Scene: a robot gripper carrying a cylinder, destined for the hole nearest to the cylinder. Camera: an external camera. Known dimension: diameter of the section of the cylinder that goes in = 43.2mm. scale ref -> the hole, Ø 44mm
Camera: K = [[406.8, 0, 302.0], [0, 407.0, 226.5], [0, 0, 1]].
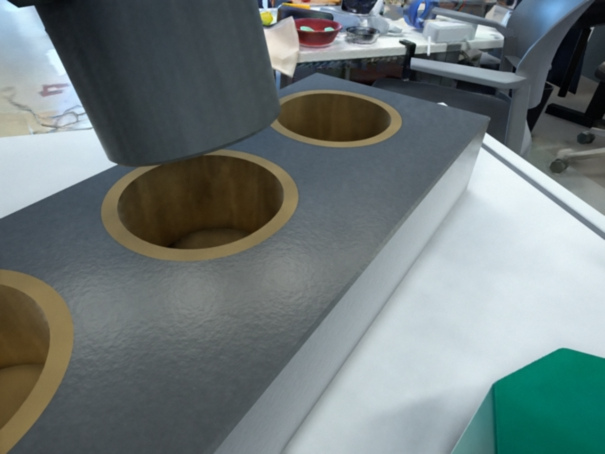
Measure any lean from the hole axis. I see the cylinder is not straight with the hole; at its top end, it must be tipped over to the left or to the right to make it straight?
It must be tipped to the right.
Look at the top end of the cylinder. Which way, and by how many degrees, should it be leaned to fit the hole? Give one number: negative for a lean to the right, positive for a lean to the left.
-11°
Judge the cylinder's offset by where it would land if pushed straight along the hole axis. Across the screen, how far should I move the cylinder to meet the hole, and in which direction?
1.0 mm to the left
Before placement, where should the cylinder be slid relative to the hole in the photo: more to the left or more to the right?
It should be slid more to the left.
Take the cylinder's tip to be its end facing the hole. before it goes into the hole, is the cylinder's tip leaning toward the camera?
yes
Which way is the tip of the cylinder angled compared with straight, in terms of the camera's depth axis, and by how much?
Toward the camera, 12°
